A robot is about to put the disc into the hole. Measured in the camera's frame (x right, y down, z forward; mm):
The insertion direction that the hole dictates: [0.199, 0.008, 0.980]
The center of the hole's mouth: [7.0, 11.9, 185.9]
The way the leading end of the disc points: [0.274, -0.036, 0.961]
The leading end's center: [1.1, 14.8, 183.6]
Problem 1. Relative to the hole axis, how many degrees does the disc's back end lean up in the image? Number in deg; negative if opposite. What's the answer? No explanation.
-3

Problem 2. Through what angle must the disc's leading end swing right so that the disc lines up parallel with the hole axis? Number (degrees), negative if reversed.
-4

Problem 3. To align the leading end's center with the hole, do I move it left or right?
right

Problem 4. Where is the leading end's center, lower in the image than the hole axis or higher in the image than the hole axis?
lower
